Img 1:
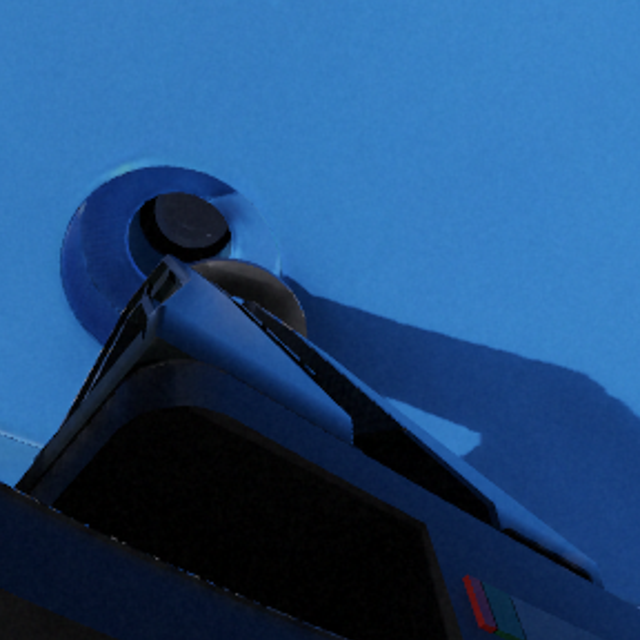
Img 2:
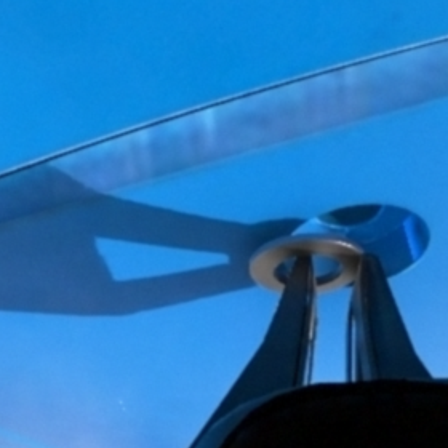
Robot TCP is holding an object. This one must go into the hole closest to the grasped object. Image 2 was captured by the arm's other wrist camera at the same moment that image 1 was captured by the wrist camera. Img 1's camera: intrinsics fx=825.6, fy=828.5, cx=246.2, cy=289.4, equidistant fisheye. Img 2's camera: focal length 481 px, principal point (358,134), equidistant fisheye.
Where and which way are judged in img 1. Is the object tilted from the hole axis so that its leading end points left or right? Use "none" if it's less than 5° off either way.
none
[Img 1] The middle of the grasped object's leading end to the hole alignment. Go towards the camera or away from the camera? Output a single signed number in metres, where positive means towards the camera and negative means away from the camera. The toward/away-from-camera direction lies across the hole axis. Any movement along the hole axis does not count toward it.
0.008
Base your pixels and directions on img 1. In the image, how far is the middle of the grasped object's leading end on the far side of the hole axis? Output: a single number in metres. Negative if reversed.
0.008
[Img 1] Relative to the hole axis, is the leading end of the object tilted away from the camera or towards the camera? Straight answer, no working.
Away
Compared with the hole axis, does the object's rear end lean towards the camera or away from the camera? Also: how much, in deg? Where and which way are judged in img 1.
Towards, 3°
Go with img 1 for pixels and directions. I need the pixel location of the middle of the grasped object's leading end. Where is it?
(223,335)
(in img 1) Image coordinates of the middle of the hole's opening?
(169,274)
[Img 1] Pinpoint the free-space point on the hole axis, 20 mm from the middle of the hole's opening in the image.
(153,325)
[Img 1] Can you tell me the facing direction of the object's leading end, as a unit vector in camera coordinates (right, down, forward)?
[-0.01, -0.38, 0.92]
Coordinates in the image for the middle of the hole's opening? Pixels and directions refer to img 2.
(357,251)
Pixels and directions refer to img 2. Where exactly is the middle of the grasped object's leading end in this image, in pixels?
(307,262)
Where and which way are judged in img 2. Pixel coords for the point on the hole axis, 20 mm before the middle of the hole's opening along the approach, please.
(370,316)
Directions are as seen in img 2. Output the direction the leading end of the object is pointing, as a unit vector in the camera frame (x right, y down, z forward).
[-0.14, -0.72, 0.68]
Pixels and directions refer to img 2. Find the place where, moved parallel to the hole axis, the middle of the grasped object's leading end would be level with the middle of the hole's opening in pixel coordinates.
(306,250)
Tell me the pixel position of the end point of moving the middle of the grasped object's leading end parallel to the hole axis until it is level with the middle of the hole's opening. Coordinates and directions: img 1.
(224,325)
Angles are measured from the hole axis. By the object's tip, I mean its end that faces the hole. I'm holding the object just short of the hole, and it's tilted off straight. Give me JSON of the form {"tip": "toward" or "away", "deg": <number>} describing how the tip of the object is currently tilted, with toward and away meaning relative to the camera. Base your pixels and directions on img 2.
{"tip": "toward", "deg": 3}
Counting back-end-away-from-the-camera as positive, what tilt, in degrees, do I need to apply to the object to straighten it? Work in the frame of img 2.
-3 degrees
